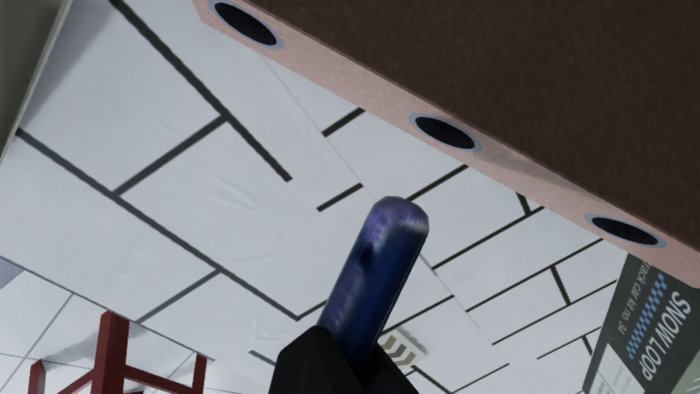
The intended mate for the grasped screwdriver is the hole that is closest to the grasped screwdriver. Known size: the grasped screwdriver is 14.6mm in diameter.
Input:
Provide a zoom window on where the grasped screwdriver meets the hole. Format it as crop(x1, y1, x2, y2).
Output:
crop(240, 4, 630, 394)
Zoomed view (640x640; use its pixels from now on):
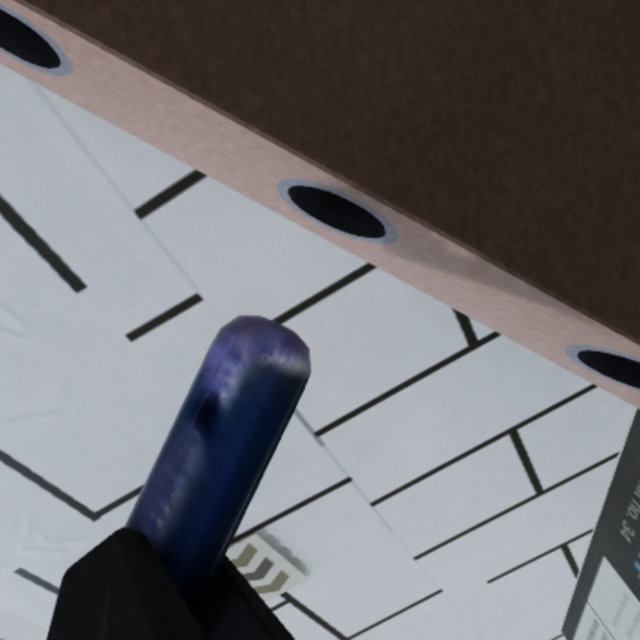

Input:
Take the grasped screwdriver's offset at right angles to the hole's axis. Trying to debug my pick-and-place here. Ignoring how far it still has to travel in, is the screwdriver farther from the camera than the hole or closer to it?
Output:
Closer

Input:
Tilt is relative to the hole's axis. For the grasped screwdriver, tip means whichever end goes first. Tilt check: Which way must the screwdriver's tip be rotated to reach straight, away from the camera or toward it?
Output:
The tip must be rotated 4° away from the camera.

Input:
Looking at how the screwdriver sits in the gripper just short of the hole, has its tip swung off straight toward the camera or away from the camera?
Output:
Its tip has swung 4° toward the camera.

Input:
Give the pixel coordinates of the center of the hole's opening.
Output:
(336, 212)

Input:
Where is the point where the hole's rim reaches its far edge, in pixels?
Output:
(329, 225)

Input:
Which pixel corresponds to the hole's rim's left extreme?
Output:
(287, 190)

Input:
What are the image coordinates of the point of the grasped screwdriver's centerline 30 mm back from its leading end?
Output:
(185, 516)

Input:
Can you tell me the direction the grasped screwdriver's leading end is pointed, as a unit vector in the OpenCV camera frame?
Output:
[0.43, -0.90, 0.02]

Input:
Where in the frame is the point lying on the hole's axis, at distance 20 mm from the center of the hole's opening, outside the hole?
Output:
(278, 330)

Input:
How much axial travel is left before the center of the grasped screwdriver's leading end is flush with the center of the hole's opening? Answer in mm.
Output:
20.0 mm

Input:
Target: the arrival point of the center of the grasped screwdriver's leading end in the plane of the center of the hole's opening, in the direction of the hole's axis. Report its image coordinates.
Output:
(338, 200)

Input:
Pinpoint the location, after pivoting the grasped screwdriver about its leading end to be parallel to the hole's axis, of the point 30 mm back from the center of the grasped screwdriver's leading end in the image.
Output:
(182, 517)
